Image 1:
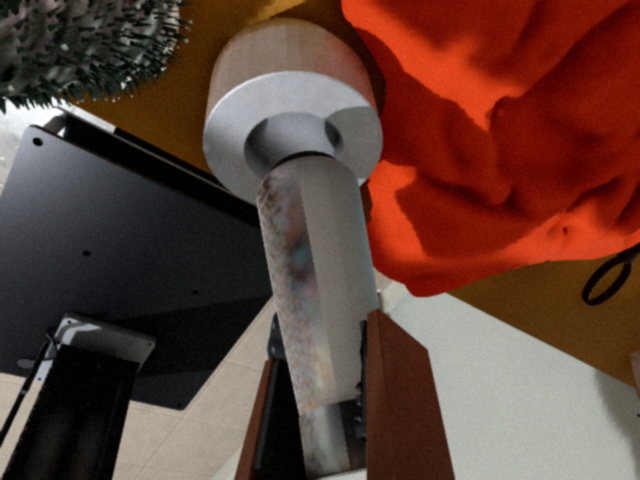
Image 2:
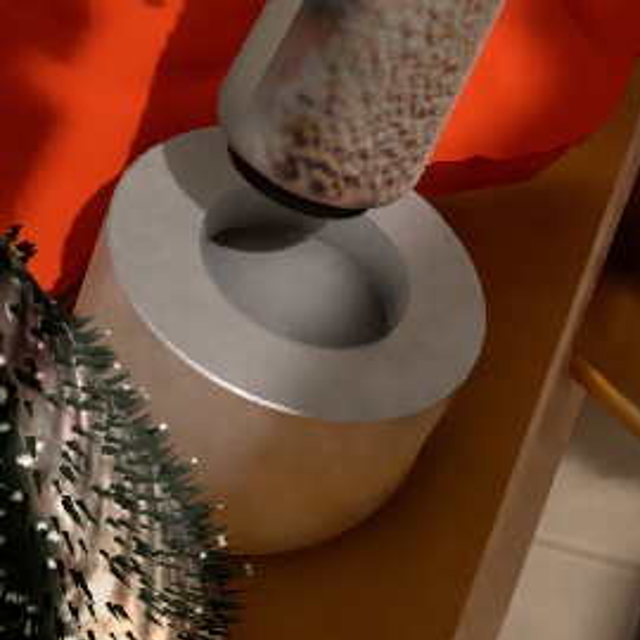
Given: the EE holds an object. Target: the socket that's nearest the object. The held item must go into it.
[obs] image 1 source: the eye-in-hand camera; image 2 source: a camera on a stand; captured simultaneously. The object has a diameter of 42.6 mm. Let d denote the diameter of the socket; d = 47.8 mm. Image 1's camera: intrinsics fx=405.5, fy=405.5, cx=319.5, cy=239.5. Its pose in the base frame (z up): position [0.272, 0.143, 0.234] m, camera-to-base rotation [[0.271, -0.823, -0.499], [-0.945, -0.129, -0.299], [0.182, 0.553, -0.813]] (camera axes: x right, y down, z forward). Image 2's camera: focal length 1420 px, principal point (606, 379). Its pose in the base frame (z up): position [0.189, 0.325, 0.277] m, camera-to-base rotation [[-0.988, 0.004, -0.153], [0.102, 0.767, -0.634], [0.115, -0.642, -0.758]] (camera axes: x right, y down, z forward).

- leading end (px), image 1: (304, 176)
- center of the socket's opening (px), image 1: (294, 153)
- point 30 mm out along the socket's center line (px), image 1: (297, 200)
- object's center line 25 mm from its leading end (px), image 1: (313, 225)
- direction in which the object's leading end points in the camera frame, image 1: [-0.16, -0.86, 0.49]
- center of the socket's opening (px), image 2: (308, 262)
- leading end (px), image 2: (302, 169)
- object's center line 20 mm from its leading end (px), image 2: (341, 94)
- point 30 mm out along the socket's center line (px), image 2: (355, 166)
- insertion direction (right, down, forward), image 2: [-0.46, 0.60, 0.65]
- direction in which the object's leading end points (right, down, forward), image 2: [-0.50, 0.67, 0.55]
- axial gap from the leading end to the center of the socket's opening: 24.3 mm
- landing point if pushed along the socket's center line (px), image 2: (266, 248)
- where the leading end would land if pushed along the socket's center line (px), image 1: (302, 138)

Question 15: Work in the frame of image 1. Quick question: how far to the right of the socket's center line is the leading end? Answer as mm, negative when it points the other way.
4.0

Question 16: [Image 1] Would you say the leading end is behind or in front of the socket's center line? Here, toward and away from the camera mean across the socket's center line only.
in front

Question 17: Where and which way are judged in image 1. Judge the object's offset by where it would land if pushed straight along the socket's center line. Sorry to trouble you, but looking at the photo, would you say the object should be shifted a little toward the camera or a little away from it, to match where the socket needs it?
away

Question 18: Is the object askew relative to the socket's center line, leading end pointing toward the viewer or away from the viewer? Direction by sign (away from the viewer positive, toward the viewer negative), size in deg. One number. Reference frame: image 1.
-6

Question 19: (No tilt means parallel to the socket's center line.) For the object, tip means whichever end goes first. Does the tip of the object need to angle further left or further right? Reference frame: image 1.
Further right
